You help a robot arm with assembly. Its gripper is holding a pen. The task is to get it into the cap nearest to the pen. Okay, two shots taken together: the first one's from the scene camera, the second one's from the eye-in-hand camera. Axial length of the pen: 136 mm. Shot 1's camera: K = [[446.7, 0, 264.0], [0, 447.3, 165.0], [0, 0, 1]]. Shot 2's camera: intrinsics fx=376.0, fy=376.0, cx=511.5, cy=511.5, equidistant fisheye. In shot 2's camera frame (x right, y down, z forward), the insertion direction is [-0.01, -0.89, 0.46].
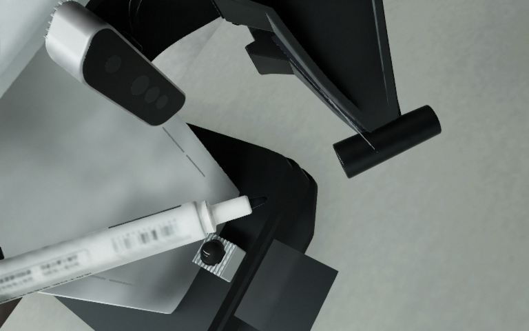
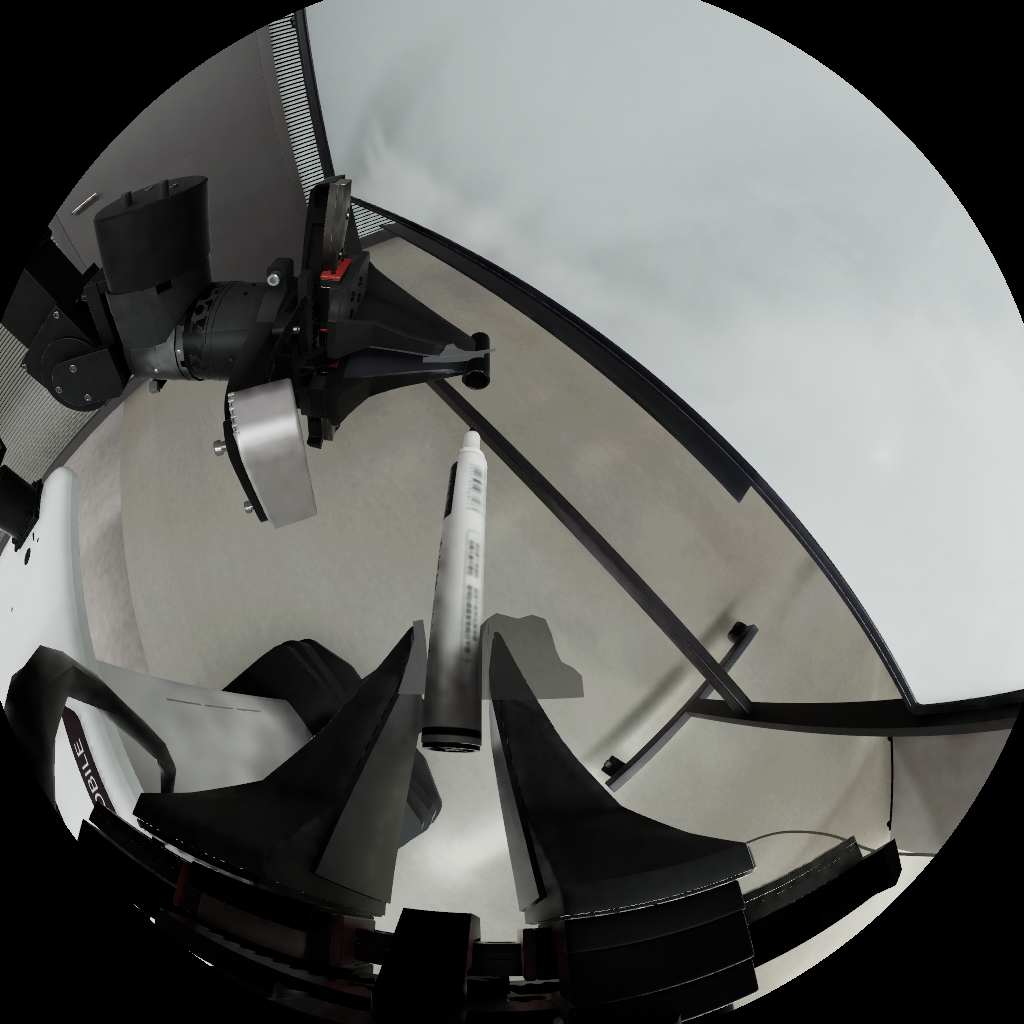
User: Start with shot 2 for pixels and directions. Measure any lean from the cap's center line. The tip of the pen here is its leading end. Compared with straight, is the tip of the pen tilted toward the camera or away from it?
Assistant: The tip is tilted 14° away from the camera.

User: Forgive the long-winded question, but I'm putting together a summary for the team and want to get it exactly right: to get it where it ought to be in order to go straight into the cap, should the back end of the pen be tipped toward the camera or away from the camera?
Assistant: Away

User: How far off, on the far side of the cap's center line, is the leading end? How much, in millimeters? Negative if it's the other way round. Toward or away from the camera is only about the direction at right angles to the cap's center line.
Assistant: 2

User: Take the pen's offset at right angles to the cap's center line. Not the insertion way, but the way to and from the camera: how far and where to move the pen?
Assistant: 2 mm closer to the camera
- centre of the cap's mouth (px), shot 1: [340, 161]
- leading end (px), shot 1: [267, 198]
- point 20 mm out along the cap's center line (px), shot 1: [292, 184]
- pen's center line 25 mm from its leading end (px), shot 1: [205, 217]
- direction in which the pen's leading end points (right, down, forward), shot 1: [0.95, -0.29, 0.07]
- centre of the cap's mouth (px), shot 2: [476, 380]
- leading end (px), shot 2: [473, 427]
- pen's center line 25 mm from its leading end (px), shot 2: [469, 461]
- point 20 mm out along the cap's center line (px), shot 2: [474, 408]
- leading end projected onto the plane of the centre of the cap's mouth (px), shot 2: [476, 382]
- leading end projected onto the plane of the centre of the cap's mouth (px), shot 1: [341, 163]

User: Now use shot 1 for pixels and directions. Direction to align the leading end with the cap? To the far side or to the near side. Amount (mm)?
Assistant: near side, 1 mm

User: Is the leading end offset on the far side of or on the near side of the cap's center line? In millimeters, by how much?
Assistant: far side, 1 mm
